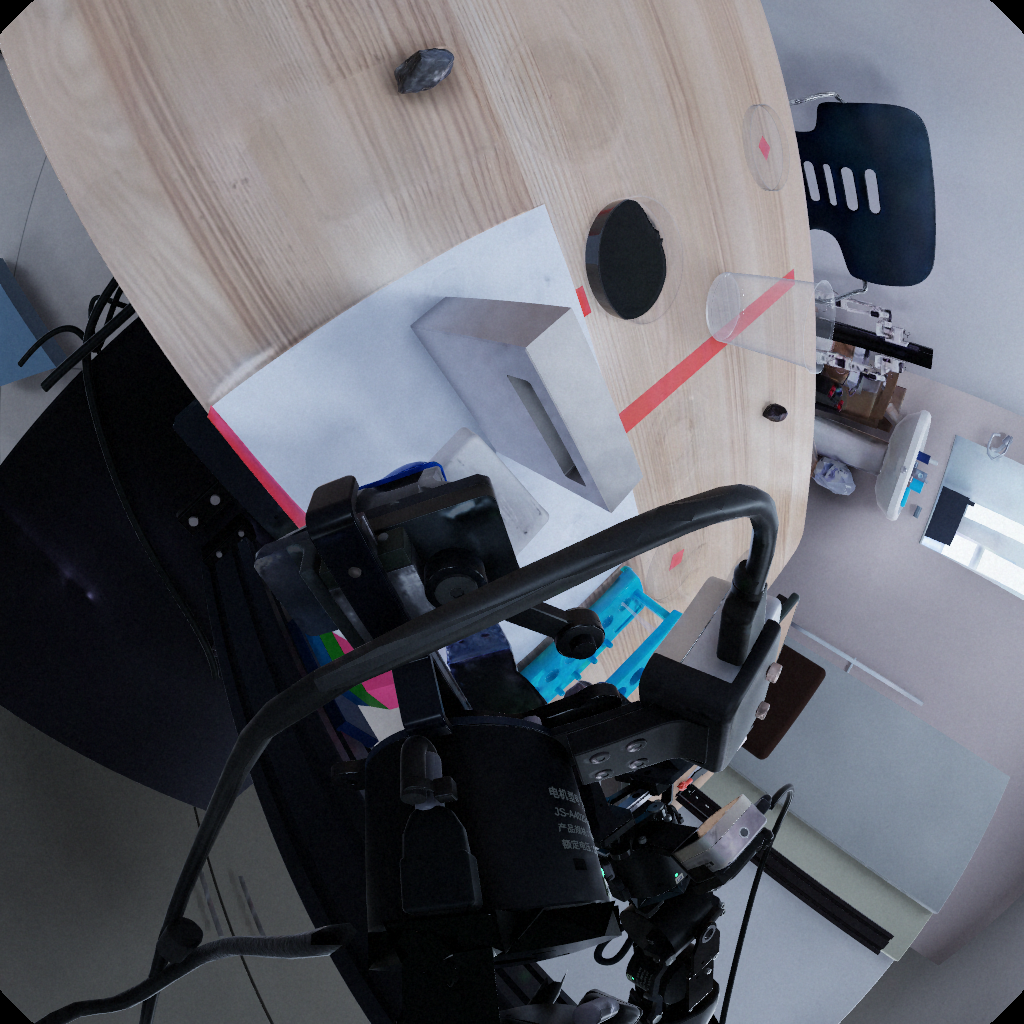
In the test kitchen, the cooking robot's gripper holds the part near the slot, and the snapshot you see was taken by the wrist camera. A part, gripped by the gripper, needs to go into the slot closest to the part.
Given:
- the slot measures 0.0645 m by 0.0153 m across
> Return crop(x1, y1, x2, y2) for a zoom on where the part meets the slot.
crop(380, 270, 660, 550)
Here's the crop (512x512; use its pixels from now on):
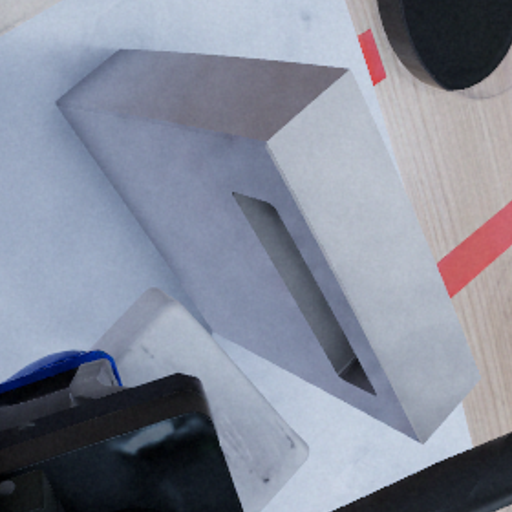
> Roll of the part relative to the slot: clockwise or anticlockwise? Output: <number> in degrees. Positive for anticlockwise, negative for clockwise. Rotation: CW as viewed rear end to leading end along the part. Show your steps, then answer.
Across its leading end, its midline runs from (167, 288) to (303, 443)
Matched to the slot, that would run from (171, 291) to (297, 439)
So it's rolled about 4° anticlockwise
=> 4
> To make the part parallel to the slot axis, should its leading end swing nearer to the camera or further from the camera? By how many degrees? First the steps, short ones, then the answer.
If it were straight, the part would be seen about 77° from end-on
It's seen about 83° from end-on
Its rear end leans 83 - 77 = 6° further from the camera, so its leading end points nearer to the camera
=> 6 degrees further
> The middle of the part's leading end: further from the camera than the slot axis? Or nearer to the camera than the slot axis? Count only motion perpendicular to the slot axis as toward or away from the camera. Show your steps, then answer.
Leading end at (240, 372), slot at (310, 301)
Gap along the axis ≈ 21.1 mm
Pushed straight in, it lands at (299, 312)
Its miss has a component of 15.5 px further from the camera
Scale that way ≈ 1.36 px/mm
Offset = 15.5 / 1.36 = 11.4 mm
=> further
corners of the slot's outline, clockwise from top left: (229, 190), (272, 203), (379, 398), (339, 377)
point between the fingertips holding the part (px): (112, 496)
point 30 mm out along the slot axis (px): (221, 391)
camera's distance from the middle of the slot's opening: 20.7 cm
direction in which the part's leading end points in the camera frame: [0.68, -0.73, 0.07]
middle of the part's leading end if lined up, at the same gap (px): (248, 363)
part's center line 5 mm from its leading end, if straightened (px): (226, 386)
